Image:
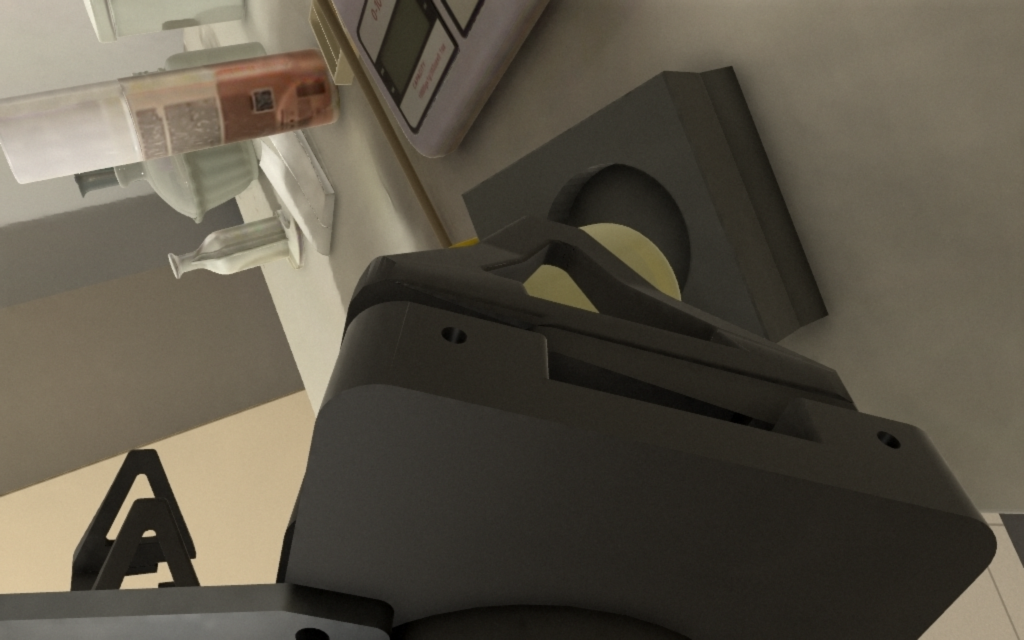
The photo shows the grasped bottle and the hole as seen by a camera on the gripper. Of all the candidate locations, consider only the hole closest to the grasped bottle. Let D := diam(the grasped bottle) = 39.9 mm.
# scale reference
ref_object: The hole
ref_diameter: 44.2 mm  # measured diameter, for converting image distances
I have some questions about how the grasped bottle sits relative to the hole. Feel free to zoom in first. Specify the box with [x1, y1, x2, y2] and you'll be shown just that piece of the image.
[390, 60, 880, 550]
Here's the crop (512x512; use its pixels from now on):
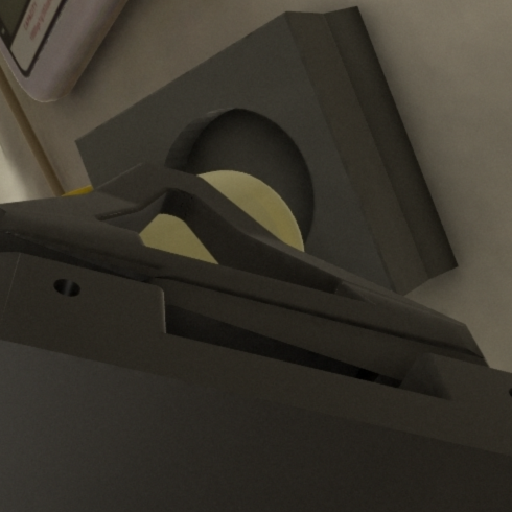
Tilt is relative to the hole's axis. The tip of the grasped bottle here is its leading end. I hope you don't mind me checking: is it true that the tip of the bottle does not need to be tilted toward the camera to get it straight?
Yes
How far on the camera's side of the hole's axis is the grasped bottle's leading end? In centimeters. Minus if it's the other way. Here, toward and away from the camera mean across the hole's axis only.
0.0
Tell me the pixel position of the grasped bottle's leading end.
(236,250)
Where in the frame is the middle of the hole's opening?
(232,198)
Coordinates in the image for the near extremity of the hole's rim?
(309,170)
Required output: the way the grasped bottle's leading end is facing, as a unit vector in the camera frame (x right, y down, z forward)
[0.67, -0.23, 0.70]
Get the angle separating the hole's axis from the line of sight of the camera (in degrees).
33°
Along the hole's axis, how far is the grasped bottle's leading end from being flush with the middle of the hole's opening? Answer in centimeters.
0.6 cm
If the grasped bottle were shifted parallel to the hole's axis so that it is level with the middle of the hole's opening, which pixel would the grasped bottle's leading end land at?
(249,245)
